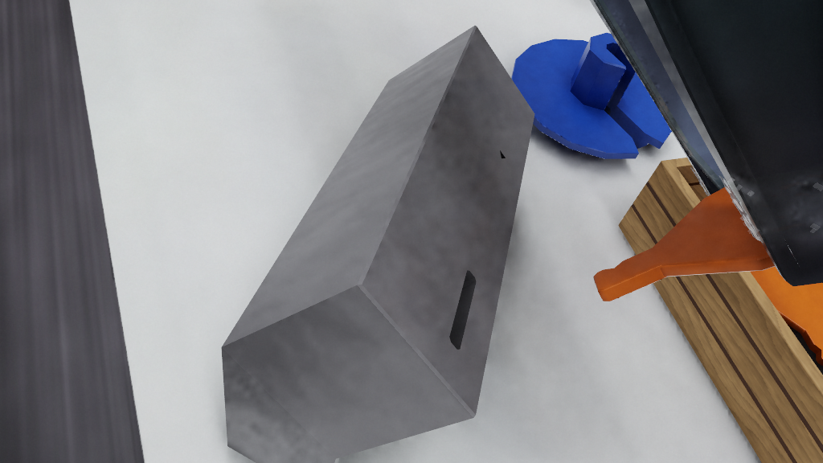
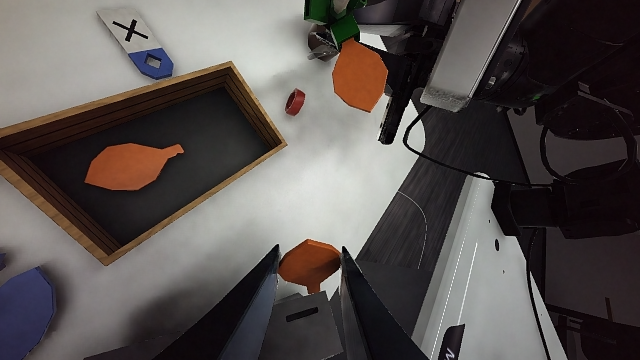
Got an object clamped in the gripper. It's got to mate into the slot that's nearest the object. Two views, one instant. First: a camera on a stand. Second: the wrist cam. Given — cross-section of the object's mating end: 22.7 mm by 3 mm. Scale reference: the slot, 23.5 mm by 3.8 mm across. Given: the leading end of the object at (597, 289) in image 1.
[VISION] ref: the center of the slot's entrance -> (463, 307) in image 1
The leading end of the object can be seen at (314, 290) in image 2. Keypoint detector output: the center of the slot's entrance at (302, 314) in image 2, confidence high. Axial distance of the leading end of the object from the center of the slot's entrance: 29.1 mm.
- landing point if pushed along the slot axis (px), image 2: (305, 304)
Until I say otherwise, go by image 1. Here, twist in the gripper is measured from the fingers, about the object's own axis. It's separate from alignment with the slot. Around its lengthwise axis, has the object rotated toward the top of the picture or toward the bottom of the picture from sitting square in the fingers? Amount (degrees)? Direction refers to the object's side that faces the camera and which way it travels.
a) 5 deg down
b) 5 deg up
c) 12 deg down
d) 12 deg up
c
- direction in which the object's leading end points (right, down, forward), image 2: [0.03, 0.75, 0.66]
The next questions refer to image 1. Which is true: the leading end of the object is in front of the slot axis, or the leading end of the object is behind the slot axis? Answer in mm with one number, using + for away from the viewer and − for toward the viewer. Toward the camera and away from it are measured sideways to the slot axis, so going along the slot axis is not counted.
+0.2
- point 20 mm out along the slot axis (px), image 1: (544, 275)
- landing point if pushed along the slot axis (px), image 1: (474, 334)
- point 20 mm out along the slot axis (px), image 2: (308, 305)
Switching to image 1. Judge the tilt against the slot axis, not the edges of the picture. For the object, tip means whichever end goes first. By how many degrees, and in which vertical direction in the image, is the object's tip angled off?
3° down
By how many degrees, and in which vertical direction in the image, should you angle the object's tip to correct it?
3° up
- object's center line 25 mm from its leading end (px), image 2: (311, 273)
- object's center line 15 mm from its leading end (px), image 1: (671, 256)
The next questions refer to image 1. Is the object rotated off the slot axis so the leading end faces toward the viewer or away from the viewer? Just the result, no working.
toward
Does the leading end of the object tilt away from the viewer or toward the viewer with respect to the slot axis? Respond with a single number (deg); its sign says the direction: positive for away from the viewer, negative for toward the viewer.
-15
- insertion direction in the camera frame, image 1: [-0.78, 0.38, 0.50]
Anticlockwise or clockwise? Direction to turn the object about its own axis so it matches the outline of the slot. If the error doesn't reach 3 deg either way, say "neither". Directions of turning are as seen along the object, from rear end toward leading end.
anticlockwise
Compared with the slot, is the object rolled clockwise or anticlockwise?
clockwise
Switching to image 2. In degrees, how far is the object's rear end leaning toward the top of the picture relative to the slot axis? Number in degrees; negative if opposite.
+1
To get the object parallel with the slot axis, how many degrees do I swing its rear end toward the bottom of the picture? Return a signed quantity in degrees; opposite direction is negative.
+1
